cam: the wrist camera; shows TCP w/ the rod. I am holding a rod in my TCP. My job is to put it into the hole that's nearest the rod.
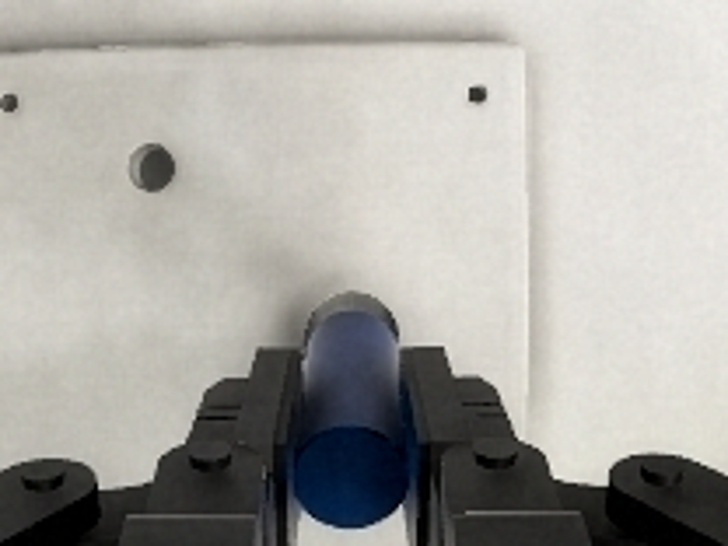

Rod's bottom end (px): (352, 351)
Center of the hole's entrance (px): (352, 338)
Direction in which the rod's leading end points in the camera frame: [0.02, -0.21, 0.98]
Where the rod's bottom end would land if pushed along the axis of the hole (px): (353, 348)
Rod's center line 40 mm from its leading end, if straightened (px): (345, 385)
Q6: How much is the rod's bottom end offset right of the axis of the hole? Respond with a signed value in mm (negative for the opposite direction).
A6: 0.2
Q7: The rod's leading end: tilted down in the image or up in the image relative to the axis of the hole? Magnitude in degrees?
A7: Up, 14°
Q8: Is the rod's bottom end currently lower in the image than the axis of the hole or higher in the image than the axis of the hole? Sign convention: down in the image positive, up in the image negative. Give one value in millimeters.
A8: 1.8
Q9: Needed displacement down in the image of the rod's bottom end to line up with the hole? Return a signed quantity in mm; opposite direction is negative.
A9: -1.8
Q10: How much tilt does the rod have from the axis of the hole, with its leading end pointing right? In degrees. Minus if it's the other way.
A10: -1
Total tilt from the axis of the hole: 14°
